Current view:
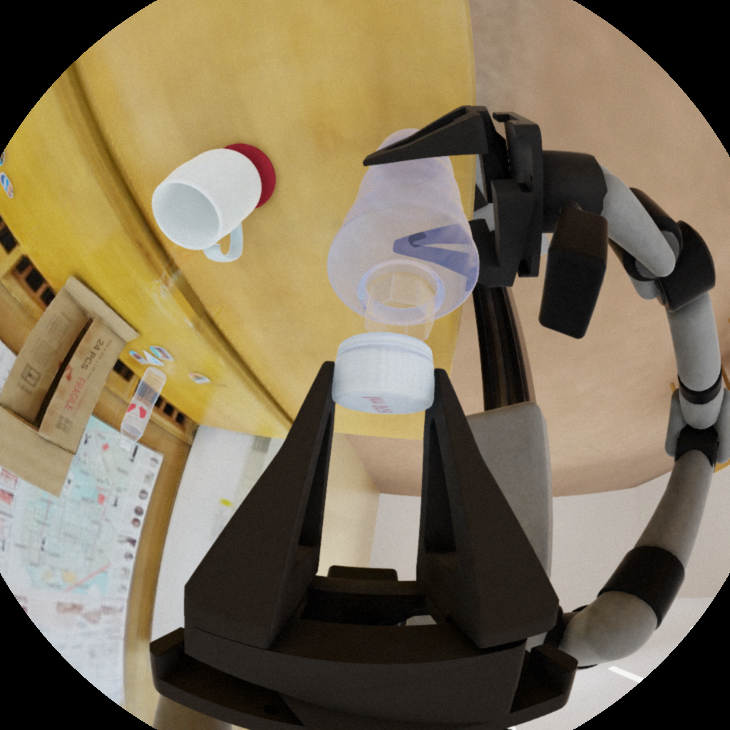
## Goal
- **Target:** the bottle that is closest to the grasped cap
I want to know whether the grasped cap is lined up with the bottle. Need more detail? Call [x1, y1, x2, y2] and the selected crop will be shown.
[280, 230, 510, 460]
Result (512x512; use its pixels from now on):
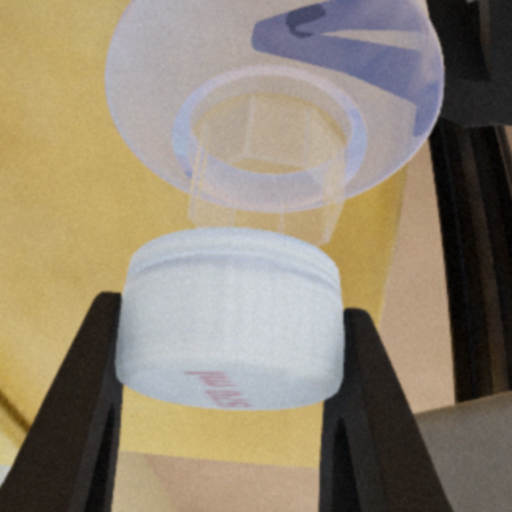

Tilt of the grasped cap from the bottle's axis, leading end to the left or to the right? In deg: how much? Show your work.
Leading end at [234, 272]
10 mm back along its center line: [230, 335]
If it were straight, that would be at [226, 328]
The difference has a component of 4.8 px to the right
At about 6.86 px/mm, that's 4.8 / 6.86 = 0.7 mm
Its rear end leans asin(0.7 / 10) = 4° that way, so its leading end points to the left
Answer: Left, 4 degrees

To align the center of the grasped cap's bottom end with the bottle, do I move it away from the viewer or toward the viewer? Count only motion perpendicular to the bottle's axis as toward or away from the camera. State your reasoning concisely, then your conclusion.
Leading end at [234, 272], bottle at [263, 210]
Gap along the axis ≈ 16.2 mm
Pushed straight on, it lands at [244, 195]
Its miss has a component of 12.8 px toward the viewer
Scale that way ≈ 3.96 px/mm
Offset = 12.8 / 3.96 = 3.2 mm
Answer: Away

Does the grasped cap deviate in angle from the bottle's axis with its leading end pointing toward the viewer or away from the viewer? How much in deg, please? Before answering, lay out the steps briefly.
If it were straight, the grasped cap would be seen about 54° from end-on
It's seen about 68° from end-on
Its rear end leans 68 - 54 = 14° away from the viewer, so its leading end points toward the viewer
Answer: Toward, 14 degrees
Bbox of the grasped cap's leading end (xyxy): [129, 225, 339, 307]
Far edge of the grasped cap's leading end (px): [229, 307]
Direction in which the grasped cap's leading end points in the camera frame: [0.08, -0.94, 0.34]
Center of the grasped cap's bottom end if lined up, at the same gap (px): [255, 287]
